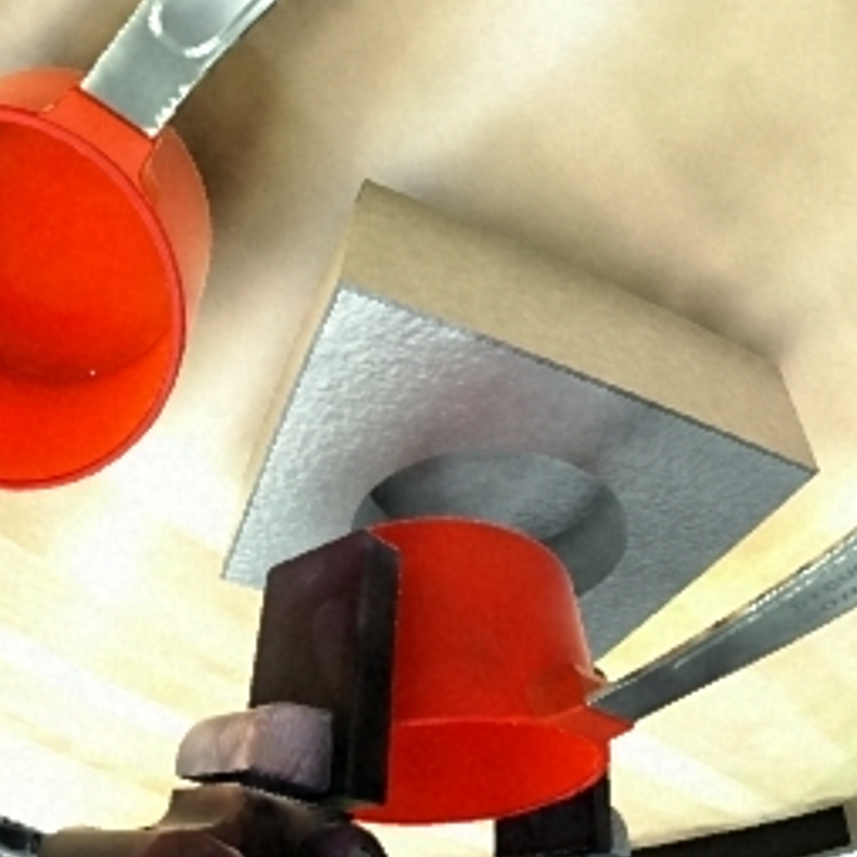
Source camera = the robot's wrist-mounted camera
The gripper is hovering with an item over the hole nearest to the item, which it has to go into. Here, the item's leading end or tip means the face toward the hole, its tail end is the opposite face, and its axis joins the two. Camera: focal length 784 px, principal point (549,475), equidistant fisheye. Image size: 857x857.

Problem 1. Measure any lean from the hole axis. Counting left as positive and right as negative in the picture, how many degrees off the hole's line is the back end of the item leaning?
-4.7°
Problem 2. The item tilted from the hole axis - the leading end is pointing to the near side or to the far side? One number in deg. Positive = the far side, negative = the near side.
-0.9
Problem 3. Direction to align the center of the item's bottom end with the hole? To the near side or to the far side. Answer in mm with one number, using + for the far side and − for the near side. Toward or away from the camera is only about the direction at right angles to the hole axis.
+0.9
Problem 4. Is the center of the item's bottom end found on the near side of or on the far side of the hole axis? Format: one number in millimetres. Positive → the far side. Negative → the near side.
-0.9
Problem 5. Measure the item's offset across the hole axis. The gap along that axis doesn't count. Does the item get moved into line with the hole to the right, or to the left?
right
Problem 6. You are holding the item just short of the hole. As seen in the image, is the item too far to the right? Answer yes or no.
No
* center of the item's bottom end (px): (429,596)
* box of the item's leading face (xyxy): [291, 511, 566, 660]
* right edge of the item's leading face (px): (565,587)
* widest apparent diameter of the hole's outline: 278 px
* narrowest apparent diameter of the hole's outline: 167 px
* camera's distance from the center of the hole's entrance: 14.9 cm
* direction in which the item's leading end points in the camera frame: [-0.15, -0.76, 0.64]
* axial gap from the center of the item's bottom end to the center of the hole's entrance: 12.3 mm
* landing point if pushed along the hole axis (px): (431,541)
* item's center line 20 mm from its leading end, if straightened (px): (427,697)
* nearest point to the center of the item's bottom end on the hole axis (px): (491,599)
